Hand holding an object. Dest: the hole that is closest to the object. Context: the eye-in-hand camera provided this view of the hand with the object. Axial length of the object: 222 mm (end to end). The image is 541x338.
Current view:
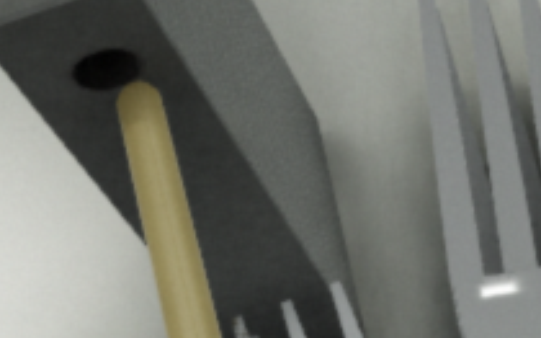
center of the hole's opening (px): [107, 70]
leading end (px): [136, 89]
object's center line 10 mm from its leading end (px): [158, 185]
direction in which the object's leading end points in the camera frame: [-0.22, -0.92, 0.33]
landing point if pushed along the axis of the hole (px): [133, 75]
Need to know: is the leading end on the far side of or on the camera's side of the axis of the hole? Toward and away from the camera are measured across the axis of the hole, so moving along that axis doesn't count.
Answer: far side
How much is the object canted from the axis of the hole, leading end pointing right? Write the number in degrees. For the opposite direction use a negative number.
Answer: -2
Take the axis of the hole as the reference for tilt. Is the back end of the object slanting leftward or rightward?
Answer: It slants rightward.
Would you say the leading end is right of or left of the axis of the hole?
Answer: right
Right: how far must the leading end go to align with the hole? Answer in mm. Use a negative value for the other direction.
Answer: -2
